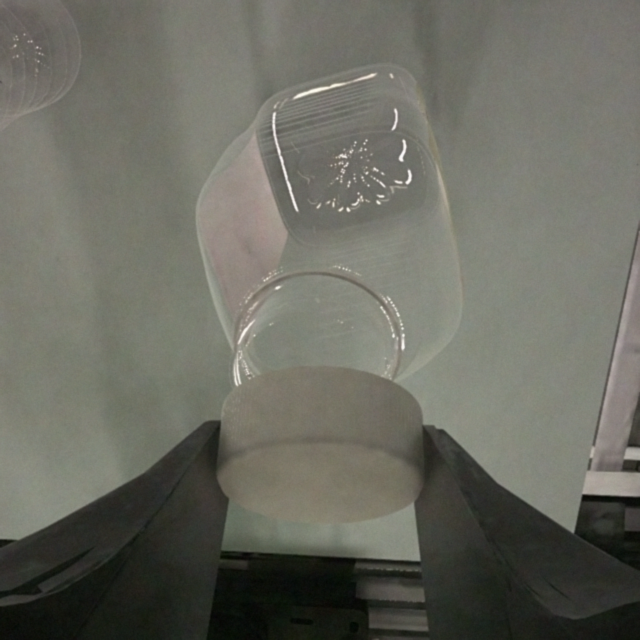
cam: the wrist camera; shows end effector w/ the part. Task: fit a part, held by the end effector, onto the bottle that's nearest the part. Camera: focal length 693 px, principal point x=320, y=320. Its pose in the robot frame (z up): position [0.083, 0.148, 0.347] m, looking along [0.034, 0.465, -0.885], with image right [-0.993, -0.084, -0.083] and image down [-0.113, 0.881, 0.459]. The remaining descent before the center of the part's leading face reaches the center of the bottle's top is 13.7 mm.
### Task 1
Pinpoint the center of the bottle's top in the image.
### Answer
x=311, y=382

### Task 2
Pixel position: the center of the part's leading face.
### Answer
x=322, y=418

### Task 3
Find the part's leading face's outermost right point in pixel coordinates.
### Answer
x=421, y=425

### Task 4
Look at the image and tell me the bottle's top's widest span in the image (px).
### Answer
159

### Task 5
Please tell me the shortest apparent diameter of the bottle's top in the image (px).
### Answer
133

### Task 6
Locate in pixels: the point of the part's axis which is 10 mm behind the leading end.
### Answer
x=320, y=461

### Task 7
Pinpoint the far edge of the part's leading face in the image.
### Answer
x=310, y=460

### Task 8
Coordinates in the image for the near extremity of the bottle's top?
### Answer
x=321, y=311

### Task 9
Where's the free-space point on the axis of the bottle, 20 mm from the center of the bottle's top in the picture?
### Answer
x=302, y=434

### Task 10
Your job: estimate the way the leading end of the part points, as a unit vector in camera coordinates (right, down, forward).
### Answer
[0.03, -0.81, 0.59]

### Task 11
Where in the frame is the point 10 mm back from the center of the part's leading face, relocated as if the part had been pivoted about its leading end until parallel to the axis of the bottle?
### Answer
x=318, y=447

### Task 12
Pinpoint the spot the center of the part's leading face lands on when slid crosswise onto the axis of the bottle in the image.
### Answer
x=305, y=416

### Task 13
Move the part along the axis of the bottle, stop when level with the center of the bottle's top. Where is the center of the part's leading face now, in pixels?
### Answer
x=326, y=384

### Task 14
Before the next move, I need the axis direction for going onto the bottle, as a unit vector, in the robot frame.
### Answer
[0.00, 0.00, -1.00]

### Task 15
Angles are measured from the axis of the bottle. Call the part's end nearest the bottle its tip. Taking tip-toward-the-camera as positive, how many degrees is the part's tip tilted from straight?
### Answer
25.9 degrees

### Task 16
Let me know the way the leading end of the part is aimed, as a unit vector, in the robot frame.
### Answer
[0.08, -0.44, -0.90]

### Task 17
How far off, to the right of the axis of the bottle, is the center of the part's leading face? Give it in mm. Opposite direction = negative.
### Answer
3.7

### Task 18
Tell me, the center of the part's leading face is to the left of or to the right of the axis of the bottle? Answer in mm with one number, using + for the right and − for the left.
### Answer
3.7

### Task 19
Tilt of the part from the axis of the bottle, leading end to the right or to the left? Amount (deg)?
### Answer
5.7° left

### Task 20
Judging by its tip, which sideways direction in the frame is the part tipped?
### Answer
Left

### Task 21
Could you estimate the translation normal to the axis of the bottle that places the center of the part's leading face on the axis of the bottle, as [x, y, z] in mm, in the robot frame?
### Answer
[3.7, 0.0, 0.0]

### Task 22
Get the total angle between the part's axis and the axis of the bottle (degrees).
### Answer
26.5
